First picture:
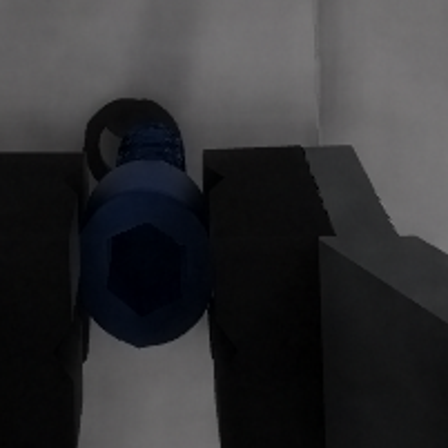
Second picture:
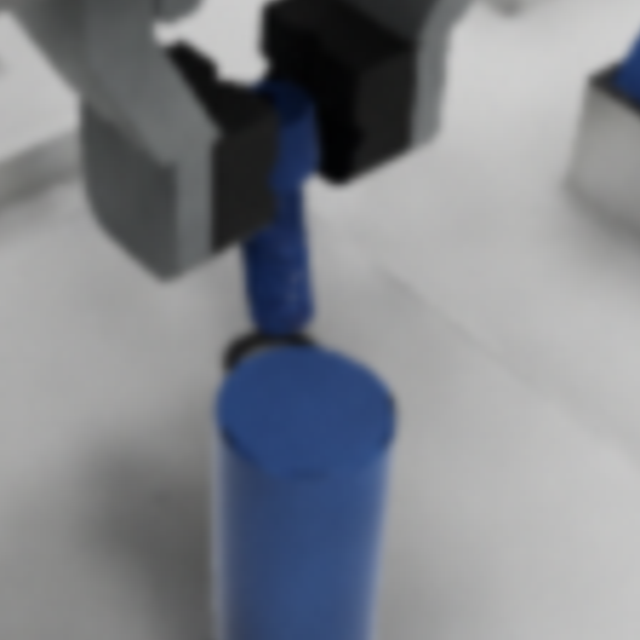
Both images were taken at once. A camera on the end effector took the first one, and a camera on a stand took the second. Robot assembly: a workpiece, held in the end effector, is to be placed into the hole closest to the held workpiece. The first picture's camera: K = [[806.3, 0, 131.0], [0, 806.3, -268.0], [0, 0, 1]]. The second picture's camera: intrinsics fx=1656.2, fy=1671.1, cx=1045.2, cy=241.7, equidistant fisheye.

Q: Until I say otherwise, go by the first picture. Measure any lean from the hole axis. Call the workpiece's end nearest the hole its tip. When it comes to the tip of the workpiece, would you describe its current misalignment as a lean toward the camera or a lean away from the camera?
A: Away
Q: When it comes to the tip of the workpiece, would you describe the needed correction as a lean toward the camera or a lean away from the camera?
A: Toward
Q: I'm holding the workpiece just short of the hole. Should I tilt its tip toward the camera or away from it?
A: Toward the camera.
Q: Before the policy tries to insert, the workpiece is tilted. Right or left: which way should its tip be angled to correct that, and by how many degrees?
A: Left, 3 degrees
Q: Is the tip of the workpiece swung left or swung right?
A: It's swung right.
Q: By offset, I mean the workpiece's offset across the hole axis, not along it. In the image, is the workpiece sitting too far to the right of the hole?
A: Yes
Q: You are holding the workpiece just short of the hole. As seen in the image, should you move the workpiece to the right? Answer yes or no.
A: No
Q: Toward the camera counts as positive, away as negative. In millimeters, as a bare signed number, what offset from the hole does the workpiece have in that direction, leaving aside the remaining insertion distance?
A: 1.6
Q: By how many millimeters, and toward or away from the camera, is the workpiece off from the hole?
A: 1.6 mm toward the camera.
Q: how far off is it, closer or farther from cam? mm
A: closer, 1.6 mm
